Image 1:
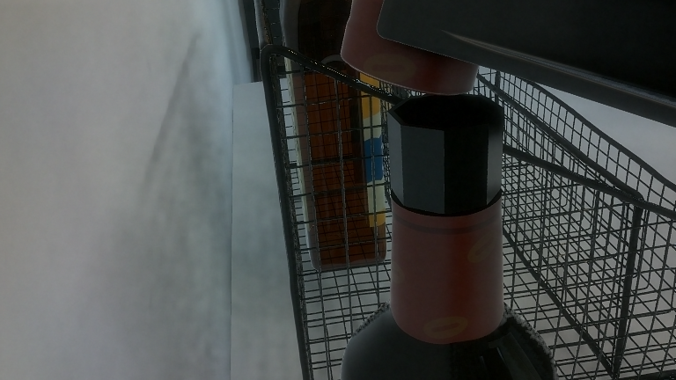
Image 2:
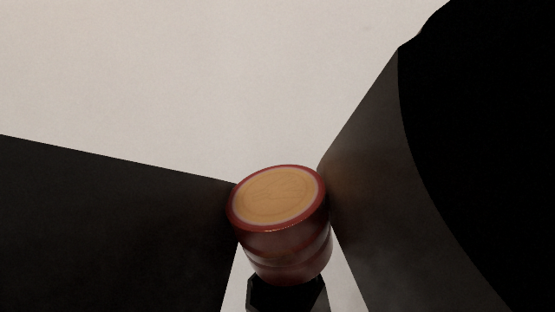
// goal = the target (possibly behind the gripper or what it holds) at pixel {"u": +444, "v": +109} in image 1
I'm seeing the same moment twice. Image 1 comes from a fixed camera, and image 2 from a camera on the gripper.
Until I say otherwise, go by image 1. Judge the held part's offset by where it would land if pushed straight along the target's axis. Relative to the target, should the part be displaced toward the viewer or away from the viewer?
Toward the viewer

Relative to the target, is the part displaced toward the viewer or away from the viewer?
Away from the viewer

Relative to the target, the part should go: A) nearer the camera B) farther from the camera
A

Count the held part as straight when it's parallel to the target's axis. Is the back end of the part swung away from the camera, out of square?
Yes

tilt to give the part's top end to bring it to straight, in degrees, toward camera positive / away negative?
+4°

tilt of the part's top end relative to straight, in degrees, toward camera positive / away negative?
-4°

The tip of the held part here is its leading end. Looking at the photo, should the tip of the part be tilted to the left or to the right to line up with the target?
To the right.

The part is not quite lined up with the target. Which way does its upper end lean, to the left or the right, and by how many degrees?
To the right, 18°

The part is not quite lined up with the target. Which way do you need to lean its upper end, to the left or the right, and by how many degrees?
To the left, 18°

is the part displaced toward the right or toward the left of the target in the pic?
toward the left

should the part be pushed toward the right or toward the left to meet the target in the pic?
toward the right

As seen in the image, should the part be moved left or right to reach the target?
Right
